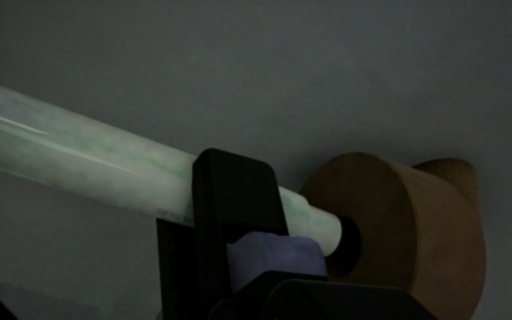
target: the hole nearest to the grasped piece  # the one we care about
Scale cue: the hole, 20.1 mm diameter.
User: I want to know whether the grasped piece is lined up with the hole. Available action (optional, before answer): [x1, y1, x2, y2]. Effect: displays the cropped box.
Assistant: [160, 40, 440, 320]
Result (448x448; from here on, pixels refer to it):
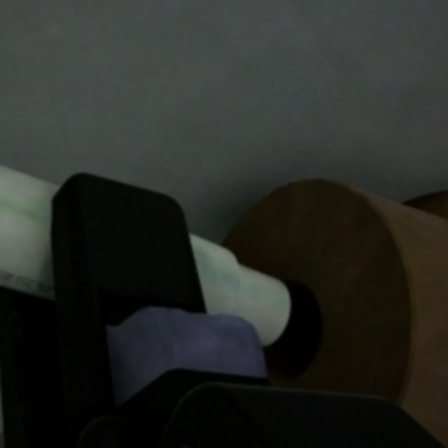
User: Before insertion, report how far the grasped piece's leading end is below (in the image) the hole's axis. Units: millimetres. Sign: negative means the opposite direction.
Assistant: -2.5
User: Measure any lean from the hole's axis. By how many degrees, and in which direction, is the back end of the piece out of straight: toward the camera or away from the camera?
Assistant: 4°, away from the camera
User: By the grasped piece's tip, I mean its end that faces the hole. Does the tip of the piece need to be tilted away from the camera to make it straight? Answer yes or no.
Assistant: yes
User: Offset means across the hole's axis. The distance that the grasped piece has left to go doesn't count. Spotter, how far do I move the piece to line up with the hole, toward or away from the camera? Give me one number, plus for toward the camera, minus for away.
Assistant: -2.9 mm
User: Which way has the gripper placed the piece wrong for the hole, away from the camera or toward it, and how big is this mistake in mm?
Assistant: Toward the camera, 2.9 mm.
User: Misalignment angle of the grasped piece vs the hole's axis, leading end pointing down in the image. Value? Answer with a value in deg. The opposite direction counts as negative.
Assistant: 5
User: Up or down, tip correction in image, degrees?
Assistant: Up 5°
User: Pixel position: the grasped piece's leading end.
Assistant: [269, 313]
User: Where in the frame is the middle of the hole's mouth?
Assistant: [284, 329]
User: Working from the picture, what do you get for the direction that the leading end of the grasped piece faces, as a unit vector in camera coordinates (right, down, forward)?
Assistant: [0.84, 0.32, 0.44]
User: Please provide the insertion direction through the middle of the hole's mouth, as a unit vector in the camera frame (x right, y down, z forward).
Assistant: [0.83, 0.24, 0.51]
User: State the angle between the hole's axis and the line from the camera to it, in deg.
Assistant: 48
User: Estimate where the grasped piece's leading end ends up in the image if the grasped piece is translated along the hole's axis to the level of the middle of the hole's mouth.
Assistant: [296, 319]
